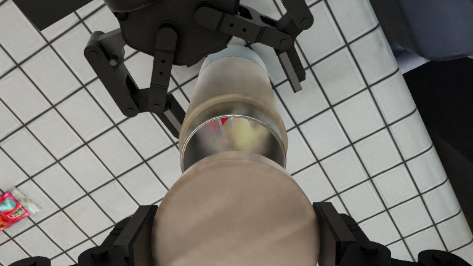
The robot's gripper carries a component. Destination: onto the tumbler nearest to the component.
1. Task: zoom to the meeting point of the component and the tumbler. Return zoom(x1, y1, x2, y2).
zoom(130, 26, 370, 266)
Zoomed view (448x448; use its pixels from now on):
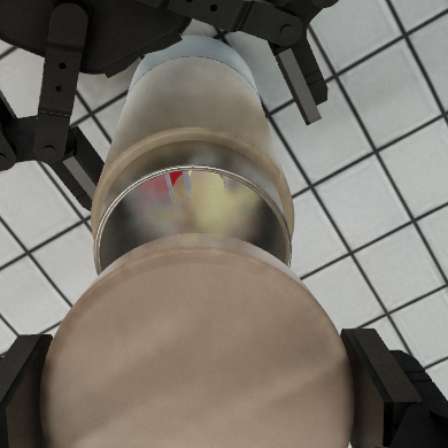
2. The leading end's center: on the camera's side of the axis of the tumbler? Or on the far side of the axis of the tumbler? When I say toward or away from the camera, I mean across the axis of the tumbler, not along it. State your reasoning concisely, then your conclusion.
Leading end at [197, 367], tumbler at [192, 257]
Gap along the axis ≈ 40.0 mm
Pushed straight on, it lands at [197, 279]
Its miss has a component of 22.8 px away from the camera
Scale that way ≈ 3.05 px/mm
Offset = 22.8 / 3.05 = 7.5 mm
Final answer: far side
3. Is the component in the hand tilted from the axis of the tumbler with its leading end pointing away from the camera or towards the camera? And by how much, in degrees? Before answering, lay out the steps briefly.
Leading end at [197, 367]
20 mm back along its center line: [197, 397]
If it were straight, that would be at [198, 427]
The difference has a component of 26.0 px towards the camera
At about 3.79 px/mm, that's 26.0 / 3.79 = 6.9 mm
Its back end leans asin(6.9 / 20) = 20° that way, so its leading end points away from the camera
Final answer: away, 20 degrees
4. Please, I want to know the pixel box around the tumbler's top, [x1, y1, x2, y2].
[93, 164, 292, 339]
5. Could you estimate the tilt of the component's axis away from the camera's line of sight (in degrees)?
18 degrees
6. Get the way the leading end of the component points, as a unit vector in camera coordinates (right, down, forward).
[0.01, -0.07, 1.00]
